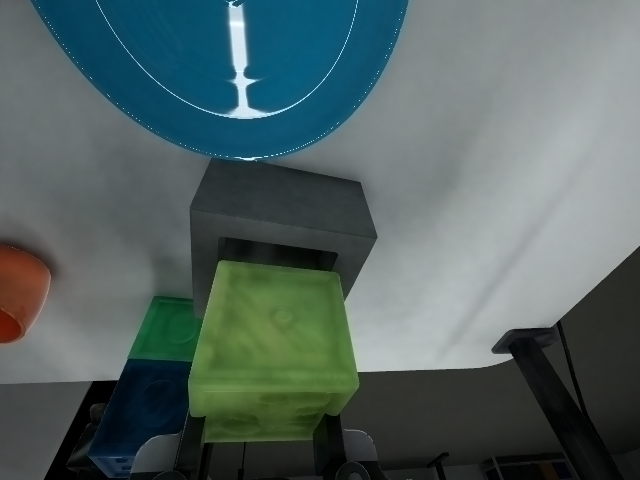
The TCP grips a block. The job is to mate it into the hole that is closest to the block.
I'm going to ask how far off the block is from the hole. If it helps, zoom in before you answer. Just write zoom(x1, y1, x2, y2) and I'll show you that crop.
zoom(100, 140, 440, 480)
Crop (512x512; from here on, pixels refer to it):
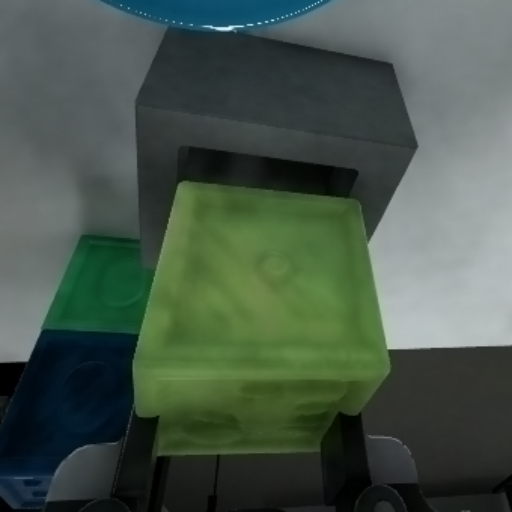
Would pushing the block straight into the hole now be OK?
No. Shift the block 0.001 m to the left and 0.003 m nearer to the camera. Then push it straight in.
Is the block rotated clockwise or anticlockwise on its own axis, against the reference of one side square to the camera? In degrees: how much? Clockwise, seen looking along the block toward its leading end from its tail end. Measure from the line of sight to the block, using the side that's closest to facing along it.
7 degrees clockwise
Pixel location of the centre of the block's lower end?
[260, 243]
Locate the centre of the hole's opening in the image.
[259, 214]
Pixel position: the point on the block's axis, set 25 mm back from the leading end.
[257, 312]
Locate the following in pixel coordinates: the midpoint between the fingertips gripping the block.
[252, 339]
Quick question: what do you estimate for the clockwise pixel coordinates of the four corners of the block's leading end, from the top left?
[178, 176], [360, 197], [321, 293], [173, 284]
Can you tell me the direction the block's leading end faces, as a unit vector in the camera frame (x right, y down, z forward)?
[-0.09, -0.65, 0.76]
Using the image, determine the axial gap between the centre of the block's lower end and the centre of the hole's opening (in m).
0.010
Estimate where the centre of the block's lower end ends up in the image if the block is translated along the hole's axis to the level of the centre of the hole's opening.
[261, 220]
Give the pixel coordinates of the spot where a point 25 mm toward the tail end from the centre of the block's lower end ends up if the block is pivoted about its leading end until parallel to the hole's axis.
[255, 313]
